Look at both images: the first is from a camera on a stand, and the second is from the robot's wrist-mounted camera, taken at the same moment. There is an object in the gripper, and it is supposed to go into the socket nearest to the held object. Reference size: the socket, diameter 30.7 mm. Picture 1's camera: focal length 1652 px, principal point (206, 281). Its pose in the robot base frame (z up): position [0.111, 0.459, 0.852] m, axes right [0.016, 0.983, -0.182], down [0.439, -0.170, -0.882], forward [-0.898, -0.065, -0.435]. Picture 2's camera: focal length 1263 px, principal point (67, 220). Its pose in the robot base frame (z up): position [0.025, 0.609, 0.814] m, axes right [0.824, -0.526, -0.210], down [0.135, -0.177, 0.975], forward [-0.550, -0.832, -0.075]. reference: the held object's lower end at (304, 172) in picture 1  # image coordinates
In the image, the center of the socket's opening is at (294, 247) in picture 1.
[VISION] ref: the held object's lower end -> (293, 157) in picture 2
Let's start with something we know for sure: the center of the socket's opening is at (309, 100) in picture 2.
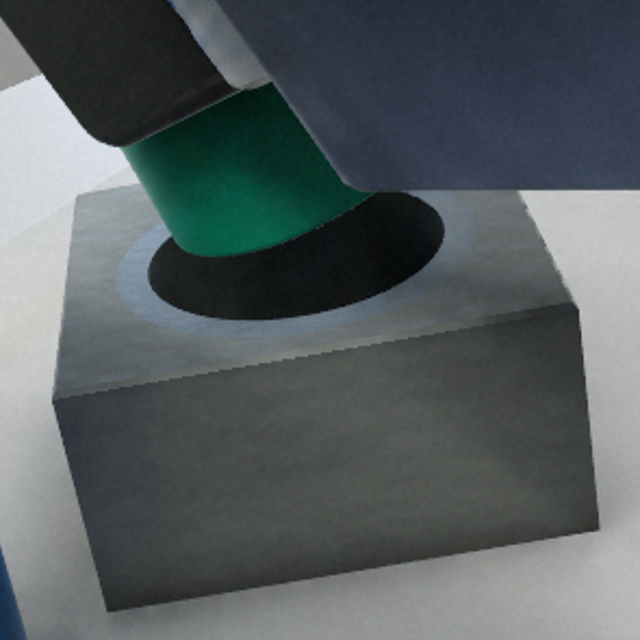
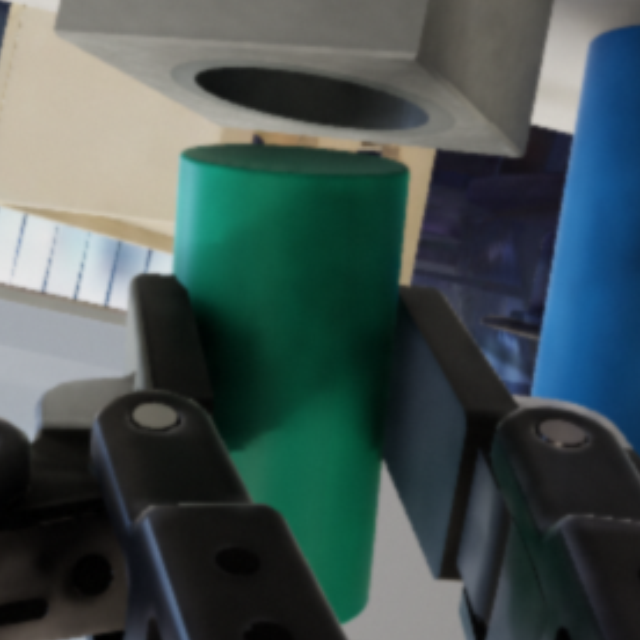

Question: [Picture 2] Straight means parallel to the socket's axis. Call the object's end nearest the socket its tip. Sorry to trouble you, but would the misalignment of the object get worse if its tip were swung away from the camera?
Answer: No
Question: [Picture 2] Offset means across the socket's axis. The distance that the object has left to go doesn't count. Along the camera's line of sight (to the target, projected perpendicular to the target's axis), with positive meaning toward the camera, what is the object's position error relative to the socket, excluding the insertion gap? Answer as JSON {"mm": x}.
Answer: {"mm": 2.2}
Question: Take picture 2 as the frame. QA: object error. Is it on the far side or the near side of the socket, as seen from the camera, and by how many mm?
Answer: Near side, 2.2 mm
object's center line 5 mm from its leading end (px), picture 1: (281, 130)
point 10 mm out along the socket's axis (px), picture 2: (294, 174)
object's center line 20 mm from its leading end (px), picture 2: (281, 307)
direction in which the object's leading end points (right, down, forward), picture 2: [0.05, -0.98, -0.18]
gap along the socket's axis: 8.3 mm
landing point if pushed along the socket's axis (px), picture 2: (305, 96)
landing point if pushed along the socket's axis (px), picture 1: (316, 245)
